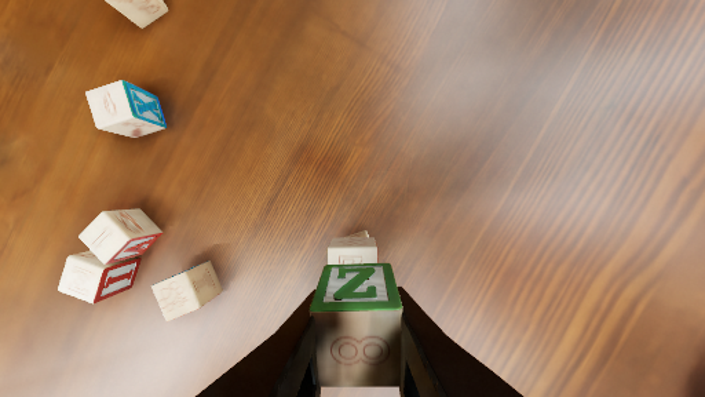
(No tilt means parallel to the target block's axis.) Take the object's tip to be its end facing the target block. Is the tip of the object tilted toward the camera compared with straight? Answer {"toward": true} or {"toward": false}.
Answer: {"toward": true}
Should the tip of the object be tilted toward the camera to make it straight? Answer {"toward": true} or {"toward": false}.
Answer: {"toward": false}
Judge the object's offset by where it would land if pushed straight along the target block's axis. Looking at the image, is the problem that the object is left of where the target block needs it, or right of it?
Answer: It's right of it.
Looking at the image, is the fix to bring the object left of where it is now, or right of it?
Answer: The fix is to bring it left.
